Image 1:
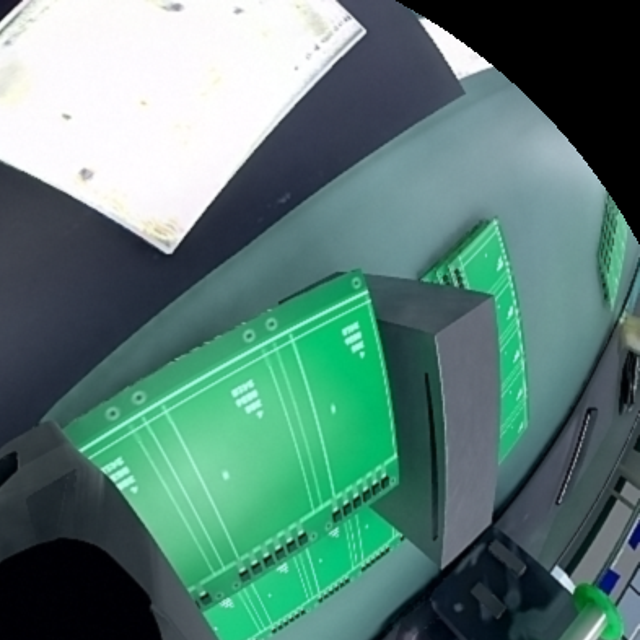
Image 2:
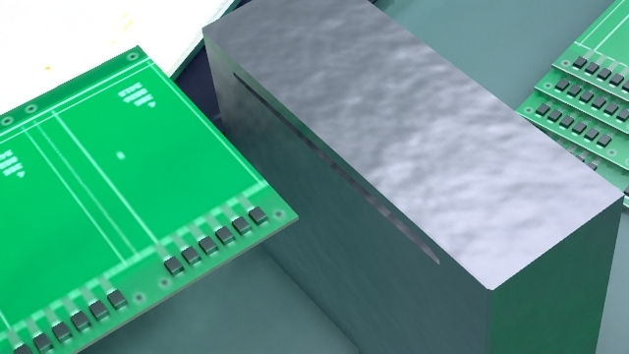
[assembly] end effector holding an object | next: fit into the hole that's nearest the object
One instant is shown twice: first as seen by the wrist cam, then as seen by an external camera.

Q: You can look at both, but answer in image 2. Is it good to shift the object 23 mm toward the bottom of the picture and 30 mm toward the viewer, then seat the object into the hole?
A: Yes. It's already straight, so go ahead.
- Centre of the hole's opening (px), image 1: [434, 469]
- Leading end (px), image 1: [388, 389]
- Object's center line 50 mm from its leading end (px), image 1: [268, 464]
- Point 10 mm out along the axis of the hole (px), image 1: [417, 483]
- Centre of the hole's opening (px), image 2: [327, 160]
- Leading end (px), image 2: [211, 124]
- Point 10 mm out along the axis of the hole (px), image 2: [294, 181]
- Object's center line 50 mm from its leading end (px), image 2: [40, 219]
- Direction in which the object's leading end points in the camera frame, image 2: [0.81, -0.48, 0.32]
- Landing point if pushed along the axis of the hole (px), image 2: [246, 104]
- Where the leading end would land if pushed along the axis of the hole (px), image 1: [408, 375]
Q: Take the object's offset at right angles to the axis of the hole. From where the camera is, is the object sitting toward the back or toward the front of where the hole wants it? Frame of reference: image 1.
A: front
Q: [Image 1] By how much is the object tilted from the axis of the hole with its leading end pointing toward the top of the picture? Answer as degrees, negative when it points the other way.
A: -1
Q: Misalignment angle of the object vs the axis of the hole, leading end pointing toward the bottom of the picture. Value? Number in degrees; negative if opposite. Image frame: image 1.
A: 1
